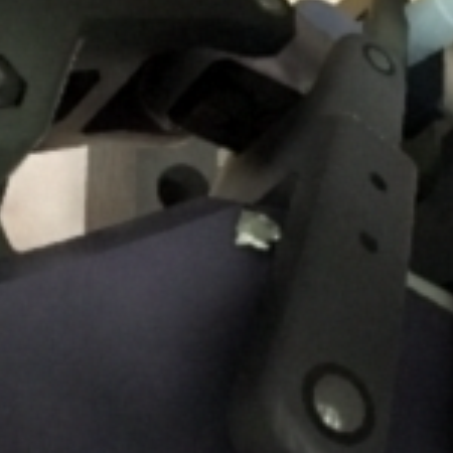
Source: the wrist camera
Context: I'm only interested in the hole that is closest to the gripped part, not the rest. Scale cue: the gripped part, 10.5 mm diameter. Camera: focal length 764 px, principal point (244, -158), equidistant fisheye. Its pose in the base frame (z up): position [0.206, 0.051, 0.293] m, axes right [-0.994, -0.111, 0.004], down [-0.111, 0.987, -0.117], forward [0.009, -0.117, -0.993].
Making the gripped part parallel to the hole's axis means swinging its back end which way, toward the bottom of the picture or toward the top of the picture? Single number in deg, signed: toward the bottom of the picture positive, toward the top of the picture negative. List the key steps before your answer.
Leading end at (219, 165)
50 mm back along its center line: (337, 89)
If it were straight, that would be at (338, 98)
The difference has a component of 9.0 px toward the top of the picture
At about 5.06 px/mm, that's 9.0 / 5.06 = 1.8 mm
Its back end leans asin(1.8 / 50) = 2° that way, so its leading end points toward the bottom of the picture
Answer: +2

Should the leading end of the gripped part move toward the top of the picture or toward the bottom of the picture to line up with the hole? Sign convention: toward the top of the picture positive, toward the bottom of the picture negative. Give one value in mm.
-1.8

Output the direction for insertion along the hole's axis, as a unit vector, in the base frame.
[0.42, 0.55, -0.72]

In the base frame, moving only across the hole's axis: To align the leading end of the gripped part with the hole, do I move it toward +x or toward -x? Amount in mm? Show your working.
Move toward the bottom of the picture ≈ 1.8 mm, along [-0.57, 0.78, 0.25]
Move away from the viewer ≈ -2.0 mm, along [-0.70, -0.31, -0.64]
x: 1.8 × -0.57 + -2.0 × -0.7 = 0.4 mm
Answer: +x, 0.4 mm

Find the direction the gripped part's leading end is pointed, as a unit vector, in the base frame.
[0.42, 0.58, -0.70]

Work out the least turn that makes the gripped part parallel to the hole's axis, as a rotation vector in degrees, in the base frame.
[-2, 0, -1]

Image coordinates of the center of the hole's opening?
(184, 191)

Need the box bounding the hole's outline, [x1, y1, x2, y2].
[156, 163, 210, 220]

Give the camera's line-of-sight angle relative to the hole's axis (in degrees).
28°

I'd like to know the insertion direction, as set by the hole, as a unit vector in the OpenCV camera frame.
[-0.48, 0.58, 0.66]

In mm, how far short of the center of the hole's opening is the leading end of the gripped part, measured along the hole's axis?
18.9 mm

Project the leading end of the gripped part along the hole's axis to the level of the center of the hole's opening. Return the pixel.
(186, 182)

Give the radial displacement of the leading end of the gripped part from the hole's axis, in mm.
2.7 mm
